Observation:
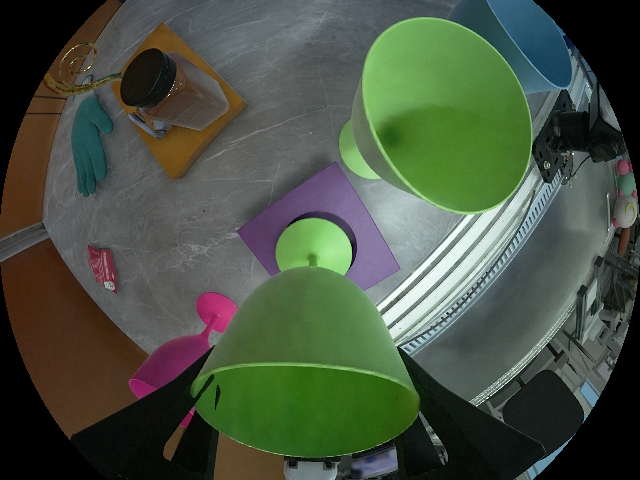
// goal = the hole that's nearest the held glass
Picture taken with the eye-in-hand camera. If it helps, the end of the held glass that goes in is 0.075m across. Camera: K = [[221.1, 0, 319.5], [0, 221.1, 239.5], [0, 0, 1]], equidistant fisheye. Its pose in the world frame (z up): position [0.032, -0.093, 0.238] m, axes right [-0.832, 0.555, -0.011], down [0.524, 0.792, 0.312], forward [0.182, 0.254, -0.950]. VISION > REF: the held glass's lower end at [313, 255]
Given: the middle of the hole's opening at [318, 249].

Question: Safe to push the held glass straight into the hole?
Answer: Not yet. Shift the held glass 4 mm right and 5 mm toward the camera. Then slide it straight in.
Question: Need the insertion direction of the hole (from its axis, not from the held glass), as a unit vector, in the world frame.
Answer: [0.00, 0.00, -1.00]
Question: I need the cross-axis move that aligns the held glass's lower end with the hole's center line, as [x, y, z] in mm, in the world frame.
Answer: [-6.6, -1.7, 0.0]
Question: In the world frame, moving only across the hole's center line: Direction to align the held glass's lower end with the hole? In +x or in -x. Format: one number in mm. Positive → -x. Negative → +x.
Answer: +7
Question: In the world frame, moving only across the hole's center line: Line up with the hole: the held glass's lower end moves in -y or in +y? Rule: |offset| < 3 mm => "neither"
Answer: neither
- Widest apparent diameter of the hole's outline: 77 px
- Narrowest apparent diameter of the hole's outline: 72 px
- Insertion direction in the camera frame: [0.01, -0.31, 0.95]
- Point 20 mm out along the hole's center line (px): [317, 257]
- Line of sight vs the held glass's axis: 22.5°
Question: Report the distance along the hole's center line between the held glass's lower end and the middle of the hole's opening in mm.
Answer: Hard to tell at this size: about 0 to 6 mm. A closer look would settle it.
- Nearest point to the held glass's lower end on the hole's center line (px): [318, 250]
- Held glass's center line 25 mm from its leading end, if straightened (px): [312, 266]
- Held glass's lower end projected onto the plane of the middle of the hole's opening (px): [313, 254]
